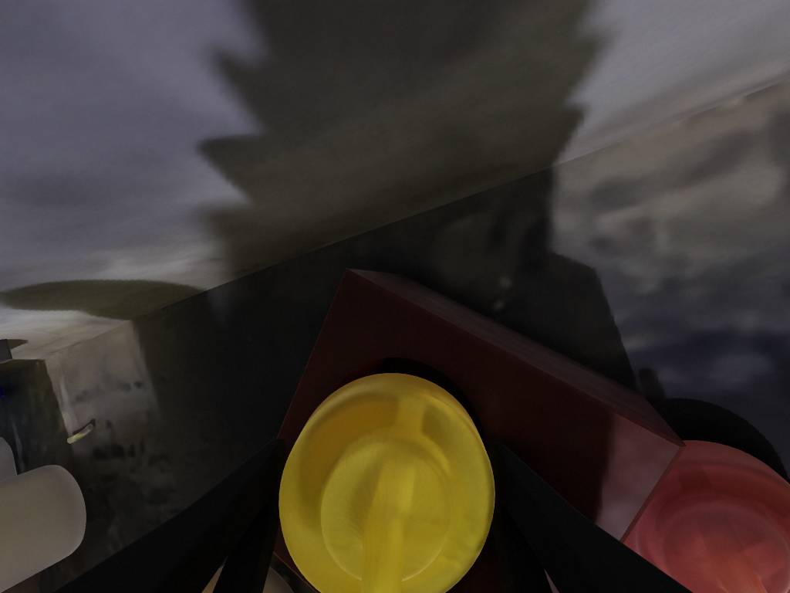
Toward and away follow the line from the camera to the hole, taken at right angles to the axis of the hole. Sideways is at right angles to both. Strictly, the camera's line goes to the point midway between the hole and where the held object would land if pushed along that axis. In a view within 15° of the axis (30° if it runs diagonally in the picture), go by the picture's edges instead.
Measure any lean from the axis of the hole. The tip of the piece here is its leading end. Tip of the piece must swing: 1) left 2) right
2
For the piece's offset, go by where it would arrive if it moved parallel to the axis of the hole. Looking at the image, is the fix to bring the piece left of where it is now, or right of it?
The fix is to bring it left.
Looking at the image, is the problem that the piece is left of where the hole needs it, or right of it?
It's right of it.
